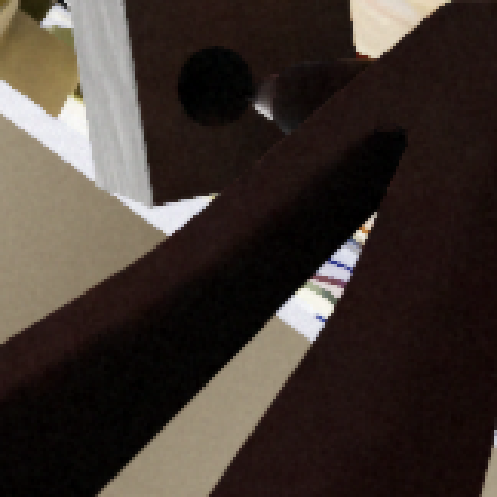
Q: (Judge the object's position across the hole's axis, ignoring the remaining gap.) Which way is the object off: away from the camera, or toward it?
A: away
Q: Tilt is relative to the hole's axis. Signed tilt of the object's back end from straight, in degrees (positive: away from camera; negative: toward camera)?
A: +7°
